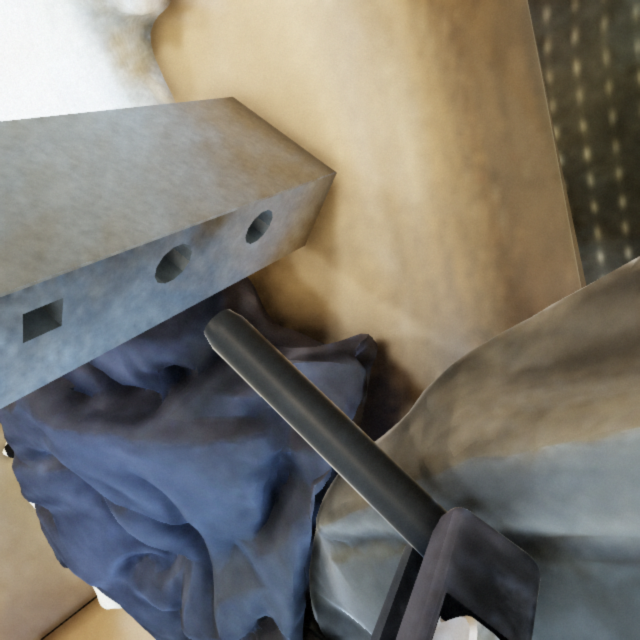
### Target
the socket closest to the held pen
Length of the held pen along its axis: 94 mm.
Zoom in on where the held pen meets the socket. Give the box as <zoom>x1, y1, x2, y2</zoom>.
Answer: <zoom>120, 190, 370, 440</zoom>
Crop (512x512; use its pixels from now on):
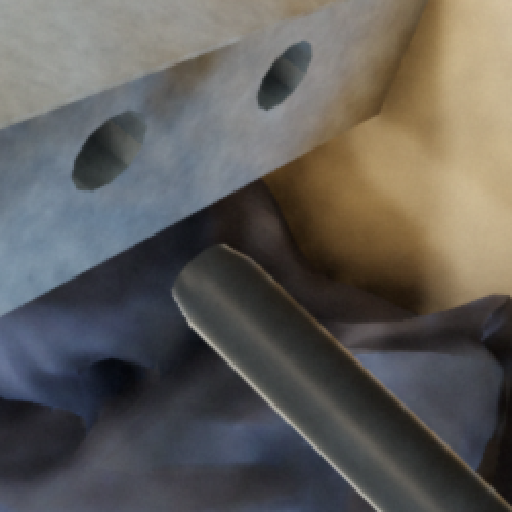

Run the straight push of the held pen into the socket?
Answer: Not yet. Swing the held pen's rear end 4° toward the top of the picture, pivoting on its leading end. Shift the held pen 4 mm toward the top of the picture and 2 mm toward the viewer. Then guide it straight in.

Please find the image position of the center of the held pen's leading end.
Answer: (199, 270)

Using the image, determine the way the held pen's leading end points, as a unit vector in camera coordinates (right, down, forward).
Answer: [-0.72, -0.66, 0.22]

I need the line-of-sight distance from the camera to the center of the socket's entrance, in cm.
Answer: 13.5 cm

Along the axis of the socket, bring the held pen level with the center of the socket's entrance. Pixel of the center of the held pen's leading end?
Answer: (93, 181)

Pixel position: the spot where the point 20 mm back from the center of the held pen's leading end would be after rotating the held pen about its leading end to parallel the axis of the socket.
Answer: (318, 372)
